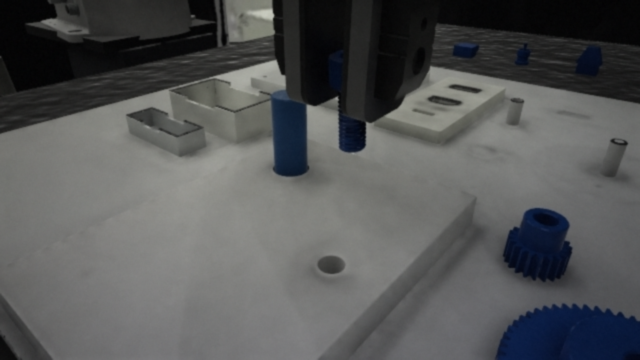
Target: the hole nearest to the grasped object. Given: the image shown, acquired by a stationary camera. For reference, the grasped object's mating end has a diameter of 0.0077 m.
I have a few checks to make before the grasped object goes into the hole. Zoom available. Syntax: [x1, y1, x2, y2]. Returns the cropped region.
[210, 90, 450, 330]
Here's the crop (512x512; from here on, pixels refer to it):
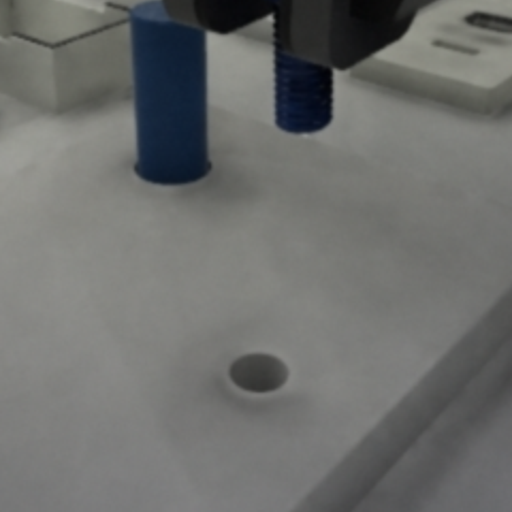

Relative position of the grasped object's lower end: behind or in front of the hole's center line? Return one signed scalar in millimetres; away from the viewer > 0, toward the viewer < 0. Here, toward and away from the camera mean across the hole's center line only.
2

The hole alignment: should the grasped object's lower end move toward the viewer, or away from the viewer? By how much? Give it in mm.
toward, 2 mm

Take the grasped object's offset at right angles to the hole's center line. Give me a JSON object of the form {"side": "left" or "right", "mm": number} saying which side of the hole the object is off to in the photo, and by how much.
{"side": "right", "mm": 5}

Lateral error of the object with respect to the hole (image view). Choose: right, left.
Right

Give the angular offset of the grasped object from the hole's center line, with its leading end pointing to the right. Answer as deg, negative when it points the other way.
2

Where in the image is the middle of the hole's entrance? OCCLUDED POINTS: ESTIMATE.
(259, 371)

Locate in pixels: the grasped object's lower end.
(303, 121)

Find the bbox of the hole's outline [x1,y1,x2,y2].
[230, 353, 288, 390]

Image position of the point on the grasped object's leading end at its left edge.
(274, 121)

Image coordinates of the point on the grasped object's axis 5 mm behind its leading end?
(303, 88)

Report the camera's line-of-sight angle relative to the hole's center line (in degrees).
50 degrees

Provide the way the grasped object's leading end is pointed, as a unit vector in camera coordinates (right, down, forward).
[0.04, 0.85, 0.53]

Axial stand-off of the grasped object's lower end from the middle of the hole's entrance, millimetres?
42 mm

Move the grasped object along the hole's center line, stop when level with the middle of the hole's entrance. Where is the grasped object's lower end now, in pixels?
(293, 364)
